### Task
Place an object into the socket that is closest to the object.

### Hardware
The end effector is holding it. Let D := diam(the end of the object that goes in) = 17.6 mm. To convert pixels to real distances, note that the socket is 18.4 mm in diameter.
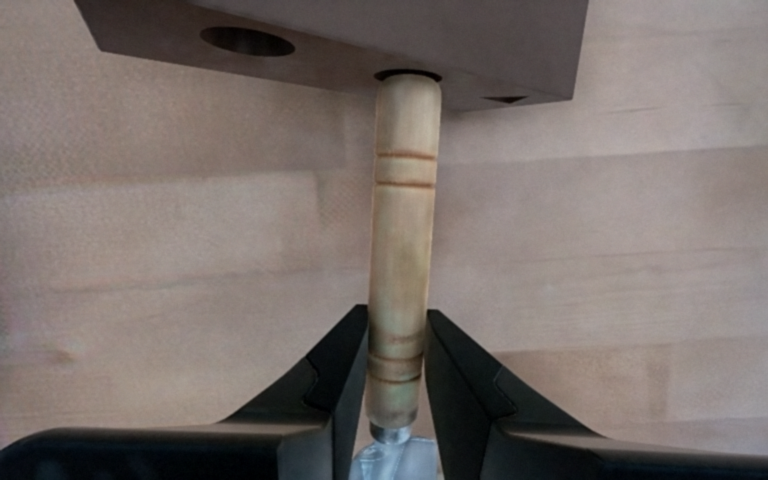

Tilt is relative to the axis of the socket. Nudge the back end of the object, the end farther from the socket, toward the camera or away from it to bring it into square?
Away from it

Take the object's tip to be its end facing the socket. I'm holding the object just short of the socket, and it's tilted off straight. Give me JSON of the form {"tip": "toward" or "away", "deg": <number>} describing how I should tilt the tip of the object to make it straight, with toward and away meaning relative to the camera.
{"tip": "toward", "deg": 5}

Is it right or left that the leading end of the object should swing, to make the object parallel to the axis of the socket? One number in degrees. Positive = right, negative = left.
1
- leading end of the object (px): (409, 79)
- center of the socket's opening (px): (407, 77)
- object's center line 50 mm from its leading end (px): (400, 264)
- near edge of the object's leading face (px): (410, 70)
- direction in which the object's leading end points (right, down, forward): [0.04, -0.99, -0.14]
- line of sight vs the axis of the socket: 78°
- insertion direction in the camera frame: [0.05, -0.97, -0.22]

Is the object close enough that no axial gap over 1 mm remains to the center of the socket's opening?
yes
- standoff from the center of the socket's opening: 0.5 mm
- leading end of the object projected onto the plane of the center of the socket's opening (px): (409, 78)
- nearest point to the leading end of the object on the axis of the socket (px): (407, 79)
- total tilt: 5°
